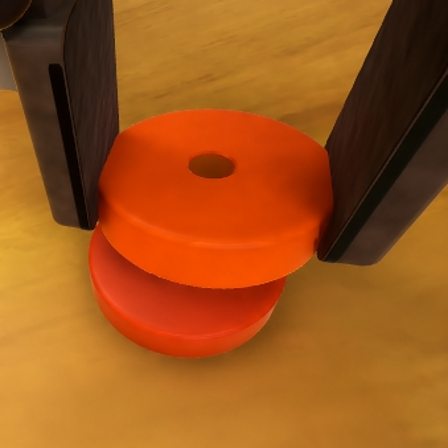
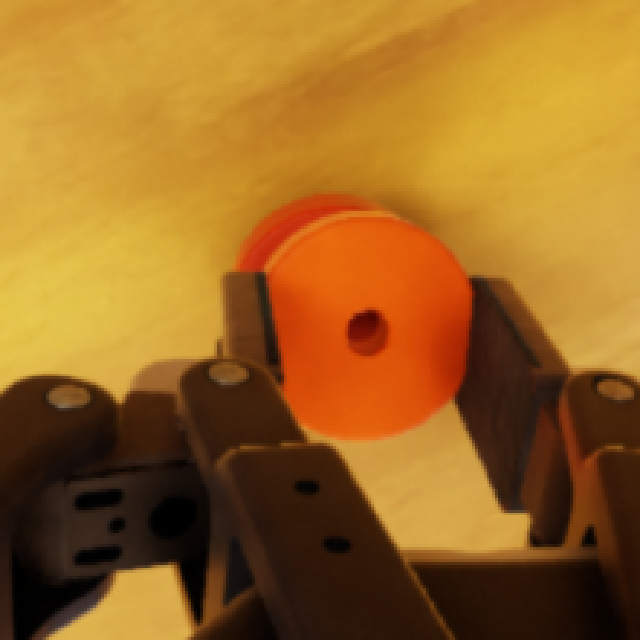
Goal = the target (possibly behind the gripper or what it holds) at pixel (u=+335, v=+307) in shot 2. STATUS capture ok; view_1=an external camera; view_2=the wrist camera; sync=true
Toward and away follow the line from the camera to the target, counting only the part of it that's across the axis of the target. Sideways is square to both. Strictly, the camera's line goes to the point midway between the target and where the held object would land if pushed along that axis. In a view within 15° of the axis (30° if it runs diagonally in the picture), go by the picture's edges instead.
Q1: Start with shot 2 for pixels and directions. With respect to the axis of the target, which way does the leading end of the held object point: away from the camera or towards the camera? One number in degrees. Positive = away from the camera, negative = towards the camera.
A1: 10
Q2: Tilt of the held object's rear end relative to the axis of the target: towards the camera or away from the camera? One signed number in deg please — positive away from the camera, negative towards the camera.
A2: -10
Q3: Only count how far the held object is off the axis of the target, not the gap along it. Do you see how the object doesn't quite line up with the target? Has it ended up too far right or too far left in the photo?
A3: It's ended up too far right.
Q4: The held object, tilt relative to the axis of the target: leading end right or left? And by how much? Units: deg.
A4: left, 5°
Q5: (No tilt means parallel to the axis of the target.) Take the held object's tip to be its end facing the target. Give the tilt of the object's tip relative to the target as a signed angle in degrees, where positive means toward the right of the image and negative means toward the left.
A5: -5°
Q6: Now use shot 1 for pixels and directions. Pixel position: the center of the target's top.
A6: x=182, y=250
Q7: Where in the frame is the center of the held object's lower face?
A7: x=203, y=210
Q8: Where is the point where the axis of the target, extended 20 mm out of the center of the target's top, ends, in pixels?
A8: x=192, y=178
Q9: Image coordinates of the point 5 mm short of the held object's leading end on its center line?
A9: x=207, y=187
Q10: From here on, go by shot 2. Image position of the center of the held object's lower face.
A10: x=358, y=320
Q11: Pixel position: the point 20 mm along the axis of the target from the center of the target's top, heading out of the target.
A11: x=350, y=353
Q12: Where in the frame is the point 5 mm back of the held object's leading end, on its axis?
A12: x=363, y=326
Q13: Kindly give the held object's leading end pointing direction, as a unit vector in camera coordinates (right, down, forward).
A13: [0.03, -0.09, 1.00]
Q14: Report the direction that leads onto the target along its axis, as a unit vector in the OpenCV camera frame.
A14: [0.05, -0.27, 0.96]
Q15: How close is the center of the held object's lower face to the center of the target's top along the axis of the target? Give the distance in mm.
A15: 10 mm
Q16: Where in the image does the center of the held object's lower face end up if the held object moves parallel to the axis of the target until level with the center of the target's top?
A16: x=349, y=298
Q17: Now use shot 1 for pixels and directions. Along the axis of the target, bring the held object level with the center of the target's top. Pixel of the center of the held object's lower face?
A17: x=197, y=244
